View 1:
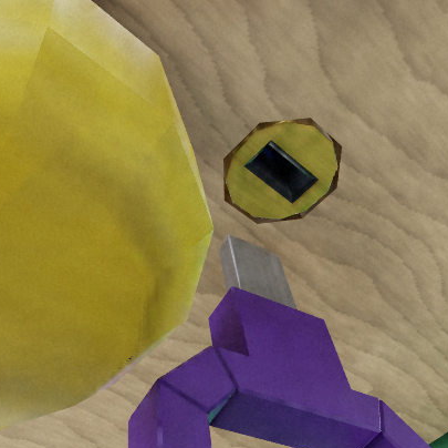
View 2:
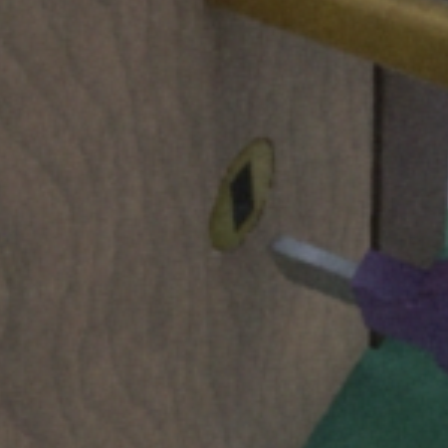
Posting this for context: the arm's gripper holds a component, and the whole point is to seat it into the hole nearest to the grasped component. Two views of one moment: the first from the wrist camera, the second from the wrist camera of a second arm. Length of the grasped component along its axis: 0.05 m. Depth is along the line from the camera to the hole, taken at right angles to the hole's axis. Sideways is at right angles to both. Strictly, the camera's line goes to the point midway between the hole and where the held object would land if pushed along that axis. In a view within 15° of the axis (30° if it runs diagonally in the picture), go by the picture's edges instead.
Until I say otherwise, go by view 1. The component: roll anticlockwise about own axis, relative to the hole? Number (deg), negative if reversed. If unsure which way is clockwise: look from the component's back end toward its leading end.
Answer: 15.0
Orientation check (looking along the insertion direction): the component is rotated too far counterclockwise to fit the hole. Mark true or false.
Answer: True
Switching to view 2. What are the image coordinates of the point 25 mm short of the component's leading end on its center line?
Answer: (428, 312)
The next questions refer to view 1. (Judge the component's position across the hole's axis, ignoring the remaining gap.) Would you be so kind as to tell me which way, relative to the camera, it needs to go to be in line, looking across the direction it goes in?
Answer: Toward the camera
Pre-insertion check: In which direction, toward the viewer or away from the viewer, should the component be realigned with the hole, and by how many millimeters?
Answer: Toward the viewer, 1.7 mm
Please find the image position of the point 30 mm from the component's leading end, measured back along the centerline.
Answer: (295, 420)
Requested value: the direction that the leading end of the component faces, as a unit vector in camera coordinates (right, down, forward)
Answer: [-0.12, -0.53, 0.84]
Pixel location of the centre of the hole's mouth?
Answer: (281, 173)
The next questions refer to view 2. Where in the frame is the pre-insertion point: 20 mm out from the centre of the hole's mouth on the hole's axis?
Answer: (358, 245)
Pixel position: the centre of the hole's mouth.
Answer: (242, 197)
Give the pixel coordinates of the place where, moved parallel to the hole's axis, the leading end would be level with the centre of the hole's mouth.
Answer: (210, 226)
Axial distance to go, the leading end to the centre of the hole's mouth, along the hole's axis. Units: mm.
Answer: 10.7 mm
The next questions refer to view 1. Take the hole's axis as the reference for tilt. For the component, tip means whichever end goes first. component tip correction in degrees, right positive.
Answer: -1.8
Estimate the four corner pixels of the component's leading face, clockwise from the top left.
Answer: (226, 229), (274, 248), (266, 260), (218, 241)
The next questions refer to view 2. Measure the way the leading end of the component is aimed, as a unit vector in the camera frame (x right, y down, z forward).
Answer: [-0.88, -0.33, 0.35]
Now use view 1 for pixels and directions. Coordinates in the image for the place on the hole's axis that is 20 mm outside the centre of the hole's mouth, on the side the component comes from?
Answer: (322, 255)
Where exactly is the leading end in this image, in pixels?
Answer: (246, 245)
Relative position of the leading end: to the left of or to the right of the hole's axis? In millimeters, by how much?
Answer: Left, 9.1 mm
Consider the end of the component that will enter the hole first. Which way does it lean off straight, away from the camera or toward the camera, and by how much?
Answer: Away from the camera, 3.9°
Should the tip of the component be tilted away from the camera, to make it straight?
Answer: No
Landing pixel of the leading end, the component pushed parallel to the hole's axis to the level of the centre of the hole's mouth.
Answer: (232, 203)
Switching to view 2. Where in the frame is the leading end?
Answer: (273, 253)
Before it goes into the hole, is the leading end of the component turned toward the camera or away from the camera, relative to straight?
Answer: away
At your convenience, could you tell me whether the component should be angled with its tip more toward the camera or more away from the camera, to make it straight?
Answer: Toward
